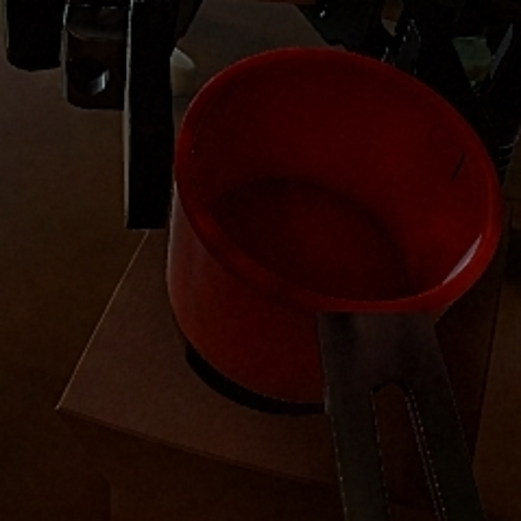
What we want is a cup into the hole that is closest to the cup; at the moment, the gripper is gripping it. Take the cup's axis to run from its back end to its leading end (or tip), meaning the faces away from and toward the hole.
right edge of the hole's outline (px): (425,288)
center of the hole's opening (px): (298,299)
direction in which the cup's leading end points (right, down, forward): [-0.36, 0.55, 0.75]
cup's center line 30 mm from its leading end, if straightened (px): (289,166)
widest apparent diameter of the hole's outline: 255 px
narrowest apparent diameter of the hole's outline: 210 px
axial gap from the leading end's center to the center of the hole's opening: 7.8 mm
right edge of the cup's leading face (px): (418,287)
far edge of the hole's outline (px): (291,204)

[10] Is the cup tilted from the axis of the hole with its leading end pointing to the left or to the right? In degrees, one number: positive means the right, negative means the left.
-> -15

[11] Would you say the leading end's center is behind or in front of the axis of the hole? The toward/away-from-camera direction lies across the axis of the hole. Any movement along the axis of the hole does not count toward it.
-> in front
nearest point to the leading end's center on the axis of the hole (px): (296,275)
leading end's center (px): (297,281)

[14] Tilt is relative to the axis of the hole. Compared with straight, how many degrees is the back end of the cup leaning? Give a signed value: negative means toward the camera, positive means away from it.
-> -7°
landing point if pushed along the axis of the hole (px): (299,305)
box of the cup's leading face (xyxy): [167, 177, 419, 404]

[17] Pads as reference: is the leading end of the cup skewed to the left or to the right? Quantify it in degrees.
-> 0 degrees
